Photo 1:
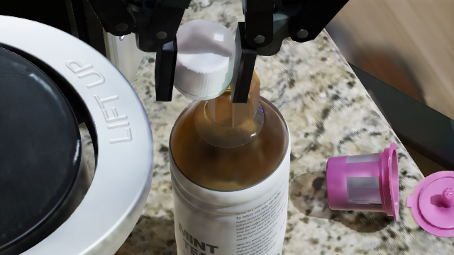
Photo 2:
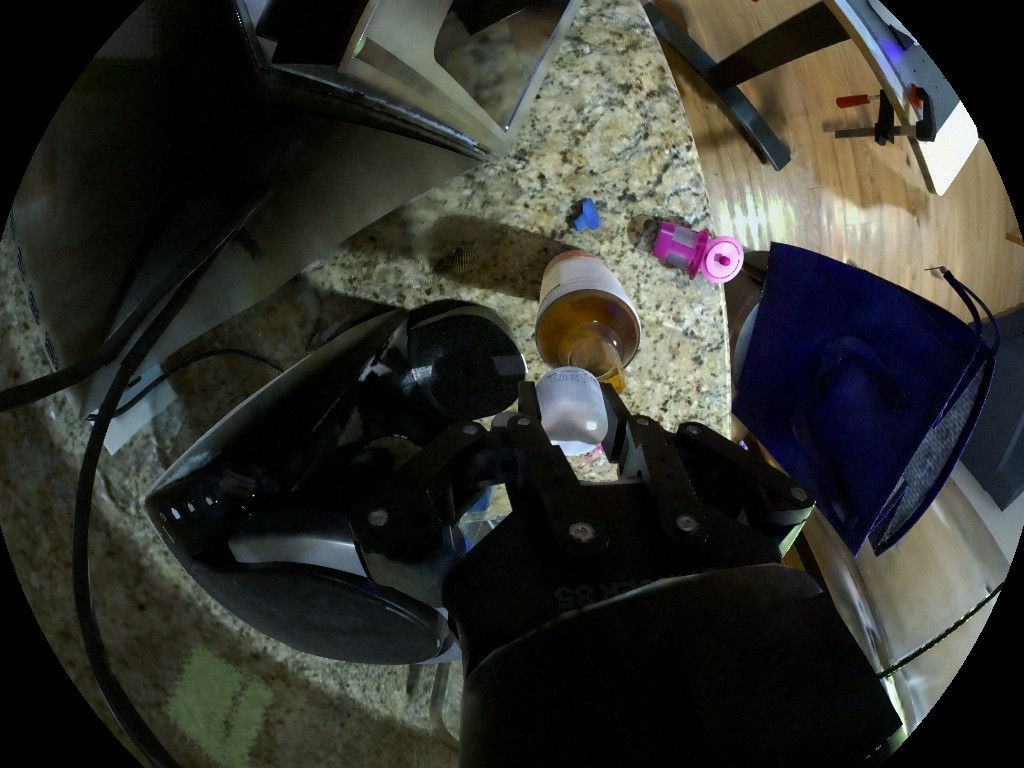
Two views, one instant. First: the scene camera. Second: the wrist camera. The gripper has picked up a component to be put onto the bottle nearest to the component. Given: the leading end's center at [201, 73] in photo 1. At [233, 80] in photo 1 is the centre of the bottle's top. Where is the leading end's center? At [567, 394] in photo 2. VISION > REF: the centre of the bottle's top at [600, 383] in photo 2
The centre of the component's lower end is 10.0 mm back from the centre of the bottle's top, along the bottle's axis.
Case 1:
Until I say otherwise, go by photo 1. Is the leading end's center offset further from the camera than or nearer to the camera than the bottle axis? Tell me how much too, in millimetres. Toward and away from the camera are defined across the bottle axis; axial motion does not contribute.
3 mm nearer

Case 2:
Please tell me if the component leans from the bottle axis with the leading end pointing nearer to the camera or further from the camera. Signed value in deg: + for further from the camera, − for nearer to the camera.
5.2

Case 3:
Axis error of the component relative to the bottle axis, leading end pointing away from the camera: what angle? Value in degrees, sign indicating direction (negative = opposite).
5.2

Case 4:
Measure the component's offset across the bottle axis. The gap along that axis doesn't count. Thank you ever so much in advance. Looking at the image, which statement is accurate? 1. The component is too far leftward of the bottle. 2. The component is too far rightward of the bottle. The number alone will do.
1

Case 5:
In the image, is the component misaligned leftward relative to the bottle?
Yes

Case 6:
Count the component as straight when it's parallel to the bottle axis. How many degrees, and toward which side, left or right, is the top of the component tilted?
3.6 degrees, right

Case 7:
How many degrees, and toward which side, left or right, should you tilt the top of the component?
3.6 degrees, left
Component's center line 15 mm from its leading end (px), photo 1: [202, 56]
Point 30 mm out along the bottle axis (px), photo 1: [233, 42]
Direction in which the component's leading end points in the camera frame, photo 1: [-0.06, 0.49, 0.87]
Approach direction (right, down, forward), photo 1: [0.00, 0.57, 0.82]
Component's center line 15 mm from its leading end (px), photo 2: [569, 416]
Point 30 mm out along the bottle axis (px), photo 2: [607, 420]
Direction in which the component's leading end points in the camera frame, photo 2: [0.06, -0.58, 0.81]
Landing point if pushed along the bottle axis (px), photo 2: [567, 383]
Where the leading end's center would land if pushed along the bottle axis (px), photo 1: [201, 85]
